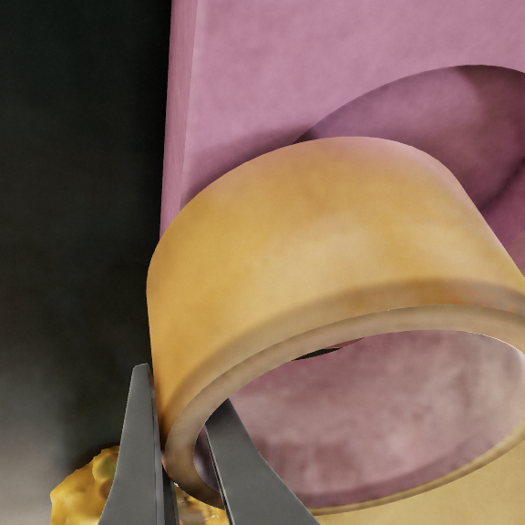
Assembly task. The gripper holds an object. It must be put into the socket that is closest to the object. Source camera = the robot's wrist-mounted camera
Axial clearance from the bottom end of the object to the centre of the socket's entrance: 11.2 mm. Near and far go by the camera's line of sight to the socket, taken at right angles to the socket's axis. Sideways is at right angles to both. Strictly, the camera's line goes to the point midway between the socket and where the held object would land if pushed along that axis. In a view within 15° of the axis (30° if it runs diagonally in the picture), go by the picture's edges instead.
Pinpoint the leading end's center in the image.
[304, 280]

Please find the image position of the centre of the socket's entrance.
[394, 219]

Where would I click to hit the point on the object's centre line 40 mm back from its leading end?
[347, 408]

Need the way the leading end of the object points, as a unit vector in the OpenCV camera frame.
[-0.09, -0.78, 0.62]

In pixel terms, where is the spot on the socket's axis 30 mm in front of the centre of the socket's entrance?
[438, 308]

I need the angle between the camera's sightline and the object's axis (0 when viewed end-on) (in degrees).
47.7 deg

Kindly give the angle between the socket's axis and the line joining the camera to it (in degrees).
51.3 deg

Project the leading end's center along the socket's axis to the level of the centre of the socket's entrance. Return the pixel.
[293, 249]

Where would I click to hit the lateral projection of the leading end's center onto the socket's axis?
[409, 250]

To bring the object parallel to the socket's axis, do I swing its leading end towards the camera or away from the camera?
Towards

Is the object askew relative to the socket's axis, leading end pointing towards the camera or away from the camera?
Away
